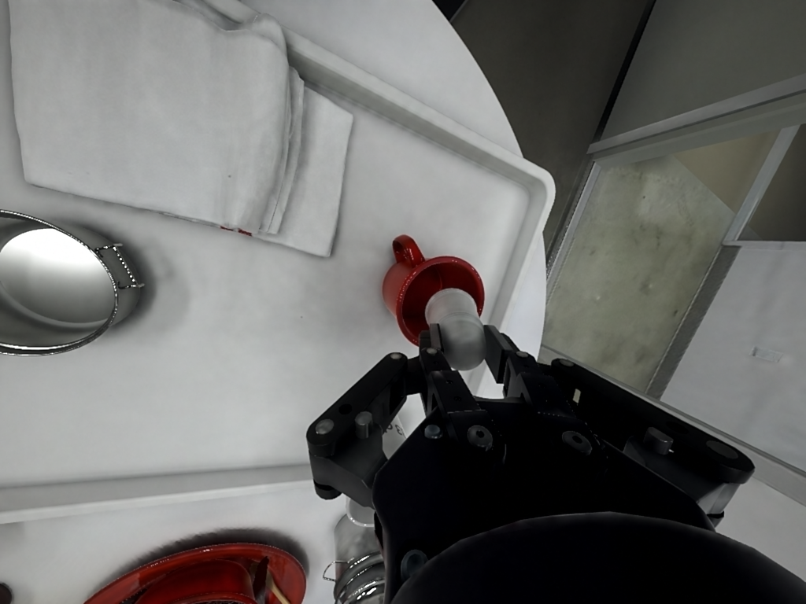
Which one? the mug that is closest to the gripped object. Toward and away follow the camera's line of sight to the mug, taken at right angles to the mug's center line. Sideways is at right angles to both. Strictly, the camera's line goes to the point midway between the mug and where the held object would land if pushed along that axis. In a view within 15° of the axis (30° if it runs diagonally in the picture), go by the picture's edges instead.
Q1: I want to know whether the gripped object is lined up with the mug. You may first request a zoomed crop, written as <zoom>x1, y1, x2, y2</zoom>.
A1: <zoom>370, 190, 580, 400</zoom>
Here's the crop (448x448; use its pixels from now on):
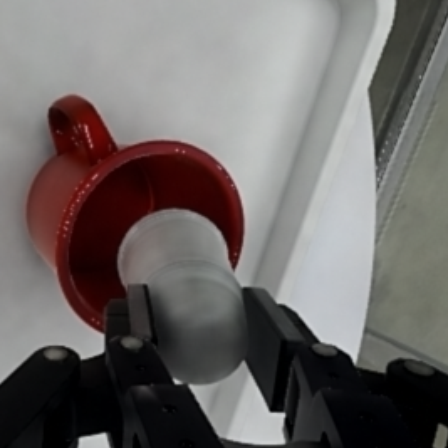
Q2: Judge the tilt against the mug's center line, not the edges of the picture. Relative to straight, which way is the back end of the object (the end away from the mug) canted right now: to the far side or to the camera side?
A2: Camera side
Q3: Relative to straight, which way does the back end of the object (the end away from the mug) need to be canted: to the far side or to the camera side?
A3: Far side
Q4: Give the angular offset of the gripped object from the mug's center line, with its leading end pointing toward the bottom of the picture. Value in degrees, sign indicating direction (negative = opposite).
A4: -14
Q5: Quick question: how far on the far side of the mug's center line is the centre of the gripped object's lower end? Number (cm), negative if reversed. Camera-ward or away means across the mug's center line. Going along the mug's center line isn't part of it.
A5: +0.3
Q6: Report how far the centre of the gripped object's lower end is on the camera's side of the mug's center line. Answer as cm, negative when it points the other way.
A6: -0.3
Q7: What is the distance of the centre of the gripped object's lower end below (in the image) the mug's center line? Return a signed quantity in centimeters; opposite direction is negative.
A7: +0.2
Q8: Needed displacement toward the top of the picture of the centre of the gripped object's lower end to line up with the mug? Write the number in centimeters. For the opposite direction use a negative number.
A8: +0.2
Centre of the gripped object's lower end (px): (171, 260)
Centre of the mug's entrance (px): (158, 246)
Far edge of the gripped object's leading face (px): (214, 290)
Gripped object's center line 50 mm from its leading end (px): (192, 316)
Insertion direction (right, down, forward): [-0.32, -0.26, 0.91]
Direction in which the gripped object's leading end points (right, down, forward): [0.06, -0.32, 0.95]
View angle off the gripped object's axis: 23 degrees
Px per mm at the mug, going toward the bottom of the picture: 2.3
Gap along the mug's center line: 1.0 cm
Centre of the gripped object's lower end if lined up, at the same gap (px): (169, 253)
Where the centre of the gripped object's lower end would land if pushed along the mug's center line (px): (160, 253)
